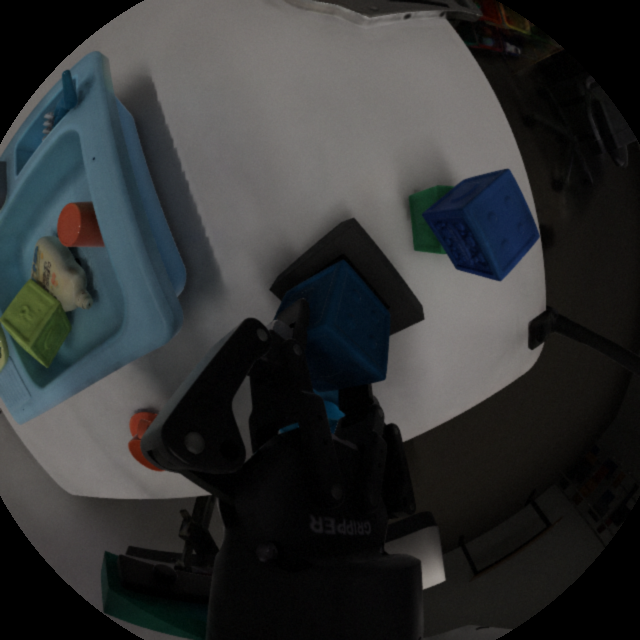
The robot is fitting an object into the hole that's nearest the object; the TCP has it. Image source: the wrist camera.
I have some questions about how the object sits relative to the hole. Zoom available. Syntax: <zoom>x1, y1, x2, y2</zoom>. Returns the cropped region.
<zoom>220, 190, 420, 390</zoom>
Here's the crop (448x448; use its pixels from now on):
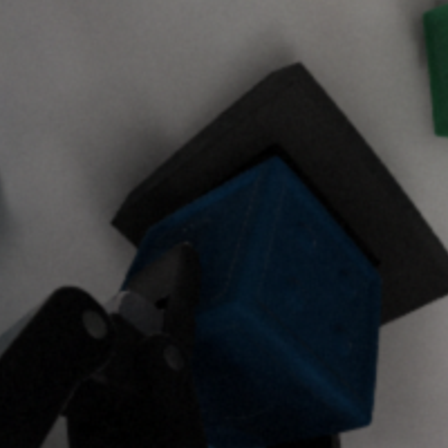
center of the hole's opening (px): [267, 245]
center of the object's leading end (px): [264, 250]
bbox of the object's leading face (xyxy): [146, 150, 384, 324]
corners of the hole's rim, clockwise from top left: [154, 228], [276, 140], [382, 264], [259, 327]
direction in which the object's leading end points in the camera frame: [0.22, -0.74, 0.63]
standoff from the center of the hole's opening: 12.5 mm
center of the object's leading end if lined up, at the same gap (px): [261, 268]
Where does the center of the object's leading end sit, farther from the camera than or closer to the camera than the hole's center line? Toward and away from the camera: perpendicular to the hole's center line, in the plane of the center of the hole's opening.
closer
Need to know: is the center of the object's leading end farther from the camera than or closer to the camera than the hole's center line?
closer
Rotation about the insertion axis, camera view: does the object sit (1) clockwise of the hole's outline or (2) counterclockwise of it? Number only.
1
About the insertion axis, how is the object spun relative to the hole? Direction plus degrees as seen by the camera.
CW 3°
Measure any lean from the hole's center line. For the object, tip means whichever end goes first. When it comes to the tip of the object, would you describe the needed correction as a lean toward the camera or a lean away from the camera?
Away
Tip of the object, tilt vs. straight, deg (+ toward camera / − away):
8°
